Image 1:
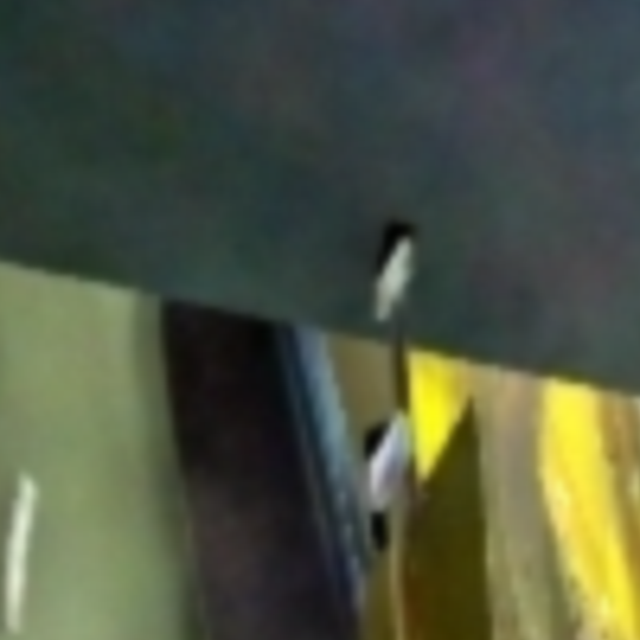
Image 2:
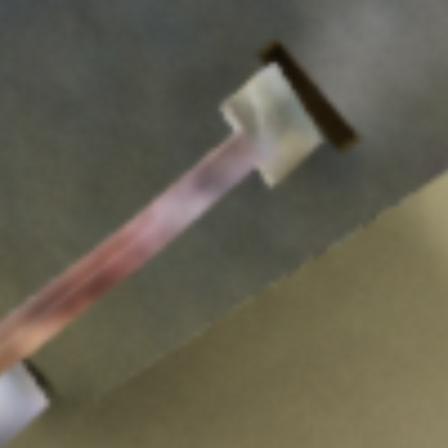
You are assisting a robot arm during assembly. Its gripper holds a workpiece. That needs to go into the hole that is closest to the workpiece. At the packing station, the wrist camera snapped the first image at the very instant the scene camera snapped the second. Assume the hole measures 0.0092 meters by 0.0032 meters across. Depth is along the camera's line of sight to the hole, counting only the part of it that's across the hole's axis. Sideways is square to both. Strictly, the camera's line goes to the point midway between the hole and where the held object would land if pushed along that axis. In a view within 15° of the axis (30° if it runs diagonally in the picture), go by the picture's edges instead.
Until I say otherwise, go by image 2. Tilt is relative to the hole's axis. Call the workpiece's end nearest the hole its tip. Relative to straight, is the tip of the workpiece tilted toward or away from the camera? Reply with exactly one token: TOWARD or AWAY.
AWAY
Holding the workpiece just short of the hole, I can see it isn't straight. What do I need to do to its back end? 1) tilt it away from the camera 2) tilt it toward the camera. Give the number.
1
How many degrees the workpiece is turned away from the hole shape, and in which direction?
14° clockwise
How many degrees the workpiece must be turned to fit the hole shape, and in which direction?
14° counterclockwise
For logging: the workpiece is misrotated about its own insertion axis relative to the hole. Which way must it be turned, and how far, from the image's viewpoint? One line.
counterclockwise 14 degrees
